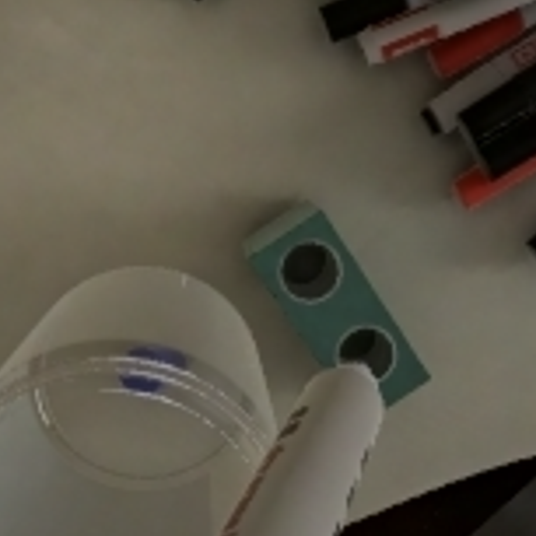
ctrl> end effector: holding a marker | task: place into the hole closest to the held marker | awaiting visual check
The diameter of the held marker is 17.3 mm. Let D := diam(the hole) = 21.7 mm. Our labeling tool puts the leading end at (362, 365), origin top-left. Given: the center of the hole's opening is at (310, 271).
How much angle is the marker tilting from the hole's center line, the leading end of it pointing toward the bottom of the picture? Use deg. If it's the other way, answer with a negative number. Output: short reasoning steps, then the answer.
Leading end at (362, 365)
50 mm back along its center line: (315, 463)
If it were straight, that would be at (408, 432)
The difference has a component of 33.1 px toward the bottom of the picture
At about 5.25 px/mm, that's 33.1 / 5.25 = 6.3 mm
Its back end leans asin(6.3 / 50) = 7° that way, so its leading end points toward the top of the picture
Answer: -7

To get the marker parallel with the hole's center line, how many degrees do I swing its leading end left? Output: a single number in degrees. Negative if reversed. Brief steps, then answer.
Leading end at (362, 365)
50 mm back along its center line: (315, 463)
If it were straight, that would be at (408, 432)
The difference has a component of 90.5 px left
At about 5.45 px/mm, that's 90.5 / 5.45 = 16.6 mm
Its back end leans asin(16.6 / 50) = 19° that way, so its leading end points right
Answer: 19
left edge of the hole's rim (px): (281, 272)
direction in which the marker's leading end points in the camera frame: [0.21, -0.33, 0.92]
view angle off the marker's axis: 23°

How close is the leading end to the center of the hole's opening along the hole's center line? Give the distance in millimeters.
Unclear from nearly end-on: probably 110 to 146 mm. A look from the side would settle it.
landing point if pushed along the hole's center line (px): (300, 273)
